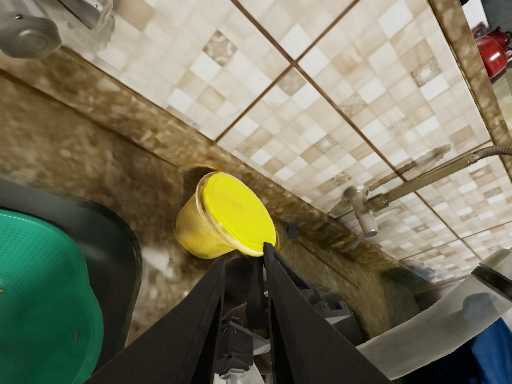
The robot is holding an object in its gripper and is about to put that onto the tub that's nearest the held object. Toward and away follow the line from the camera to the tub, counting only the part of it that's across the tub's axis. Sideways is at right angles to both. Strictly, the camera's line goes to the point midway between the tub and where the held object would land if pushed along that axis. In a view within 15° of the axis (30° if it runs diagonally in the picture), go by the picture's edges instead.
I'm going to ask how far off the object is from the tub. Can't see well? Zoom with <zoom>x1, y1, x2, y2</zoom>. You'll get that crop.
<zoom>140, 130, 350, 340</zoom>
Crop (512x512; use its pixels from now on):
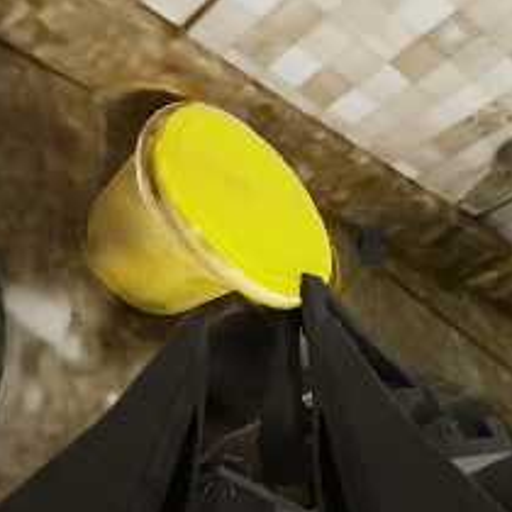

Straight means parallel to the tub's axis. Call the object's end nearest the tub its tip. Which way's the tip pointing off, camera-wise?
Toward the camera.

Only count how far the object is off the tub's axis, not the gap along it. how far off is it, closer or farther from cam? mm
closer, 15.2 mm

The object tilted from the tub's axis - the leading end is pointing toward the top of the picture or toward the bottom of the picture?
down

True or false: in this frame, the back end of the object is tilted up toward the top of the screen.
True
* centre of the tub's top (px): (229, 188)
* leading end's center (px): (242, 205)
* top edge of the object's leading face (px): (171, 116)
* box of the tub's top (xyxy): [138, 100, 303, 288]
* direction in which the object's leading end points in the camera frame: [-0.71, 0.59, 0.39]
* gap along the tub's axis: 13.0 mm
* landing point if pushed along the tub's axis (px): (226, 216)
